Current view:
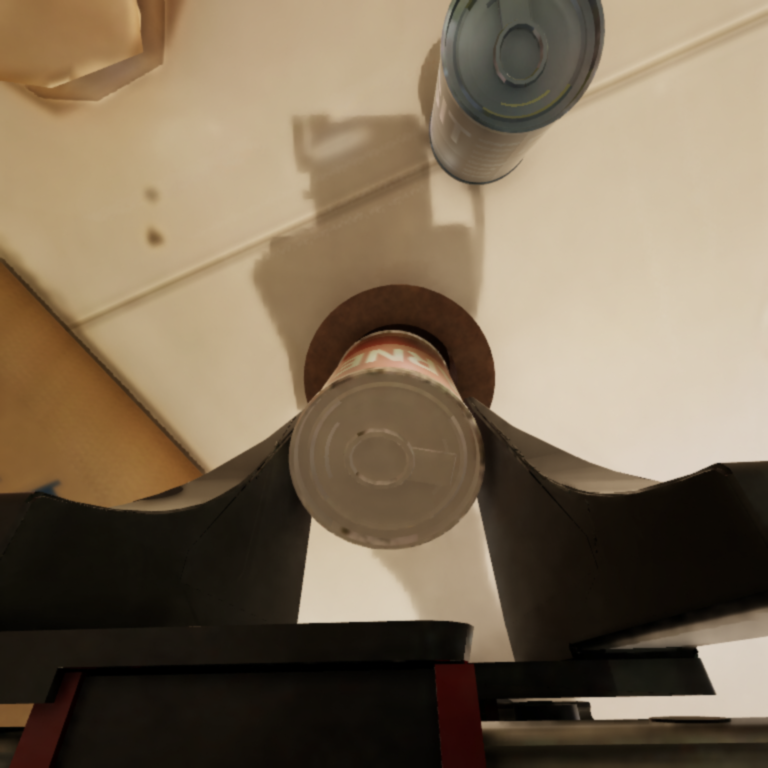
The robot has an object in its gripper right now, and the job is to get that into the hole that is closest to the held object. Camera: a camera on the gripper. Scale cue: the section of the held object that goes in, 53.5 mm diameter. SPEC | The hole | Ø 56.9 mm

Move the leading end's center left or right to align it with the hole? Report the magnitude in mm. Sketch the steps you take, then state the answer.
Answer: Leading end at (392, 388), hole at (398, 383)
Gap along the axis ≈ 10.2 mm
Pushed straight in, it lands at (393, 382)
Its miss has a component of 5.3 px left
Scale that way ≈ 2.07 px/mm
Offset = 5.3 / 2.07 = 2.6 mm
Final answer: 2.6 mm right
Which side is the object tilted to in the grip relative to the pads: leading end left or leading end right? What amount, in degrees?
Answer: 0 deg
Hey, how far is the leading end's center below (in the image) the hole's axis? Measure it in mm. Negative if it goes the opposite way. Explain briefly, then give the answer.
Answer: Leading end at (392, 388), hole at (398, 383)
Gap along the axis ≈ 10.2 mm
Pushed straight in, it lands at (393, 382)
Its miss has a component of 0.2 px up in the image
Scale that way ≈ 2.01 px/mm
Offset = 0.2 / 2.01 = 0.1 mm
Final answer: -0.1
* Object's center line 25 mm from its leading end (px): (391, 404)
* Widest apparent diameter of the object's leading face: 117 px
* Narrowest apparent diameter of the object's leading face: 112 px
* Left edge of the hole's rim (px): (339, 382)
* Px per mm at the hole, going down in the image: 2.0
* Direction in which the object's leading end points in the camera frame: [0.04, -0.25, 0.97]
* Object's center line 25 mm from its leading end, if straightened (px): (390, 403)
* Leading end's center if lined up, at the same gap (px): (397, 388)
